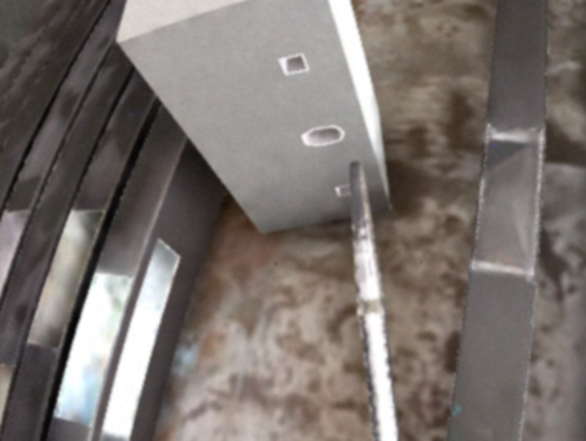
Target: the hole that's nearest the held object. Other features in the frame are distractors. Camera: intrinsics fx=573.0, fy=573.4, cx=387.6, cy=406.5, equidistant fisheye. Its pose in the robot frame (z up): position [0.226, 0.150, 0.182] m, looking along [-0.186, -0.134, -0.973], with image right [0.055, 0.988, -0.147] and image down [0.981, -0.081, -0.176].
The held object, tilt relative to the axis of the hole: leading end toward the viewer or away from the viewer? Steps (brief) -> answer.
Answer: Leading end at x=355, y=161
50 mm back along its center line: x=373, y=327
If it were straight, that would be at x=371, y=330
The difference has a component of 2.0 px toward the viewer
At about 1.35 px/mm, that's 2.0 / 1.35 = 1.5 mm
Its rear end leans asin(1.5 / 50) = 2° that way, so its leading end points away from the viewer
So: away
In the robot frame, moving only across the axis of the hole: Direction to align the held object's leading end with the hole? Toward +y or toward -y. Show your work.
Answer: Move to the right ≈ -8.5 mm, along [-0.04, 0.98, -0.18]
Move away from the viewer ≈ 2.9 mm, along [0.01, -0.18, -0.98]
y: -8.5 × 0.98 + 2.9 × -0.18 = -8.9 mm
So: -y
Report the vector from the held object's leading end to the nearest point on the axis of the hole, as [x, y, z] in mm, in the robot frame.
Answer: [0.4, -8.8, -1.3]
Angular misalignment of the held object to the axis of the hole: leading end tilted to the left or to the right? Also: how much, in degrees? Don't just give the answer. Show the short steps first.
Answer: Leading end at x=355, y=161
50 mm back along its center line: x=373, y=327
If it were straight, that would be at x=371, y=330
The difference has a component of 2.1 px to the right
At about 4.14 px/mm, that's 2.1 / 4.14 = 0.5 mm
Its rear end leans asin(0.5 / 50) = 1° that way, so its leading end points to the left
So: 1° left
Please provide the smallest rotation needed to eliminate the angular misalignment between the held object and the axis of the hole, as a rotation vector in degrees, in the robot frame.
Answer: [0, 2, -1]
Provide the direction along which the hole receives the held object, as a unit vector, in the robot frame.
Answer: [-1.00, -0.04, 0.00]
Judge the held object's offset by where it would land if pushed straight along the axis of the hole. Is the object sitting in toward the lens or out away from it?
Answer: in
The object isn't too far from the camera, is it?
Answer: No, it isn't.
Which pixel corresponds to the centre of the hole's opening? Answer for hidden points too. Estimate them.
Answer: x=323, y=136
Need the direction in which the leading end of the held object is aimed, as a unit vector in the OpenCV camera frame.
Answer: [-0.11, -0.97, 0.22]
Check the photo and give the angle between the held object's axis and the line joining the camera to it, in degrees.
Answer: 53
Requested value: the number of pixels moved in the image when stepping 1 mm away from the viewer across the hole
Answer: 2.1
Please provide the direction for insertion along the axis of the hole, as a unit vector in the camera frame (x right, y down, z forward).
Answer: [-0.10, -0.98, 0.19]
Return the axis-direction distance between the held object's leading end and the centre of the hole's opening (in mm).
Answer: 12.5
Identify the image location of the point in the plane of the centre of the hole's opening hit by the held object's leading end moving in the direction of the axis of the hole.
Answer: x=352, y=127
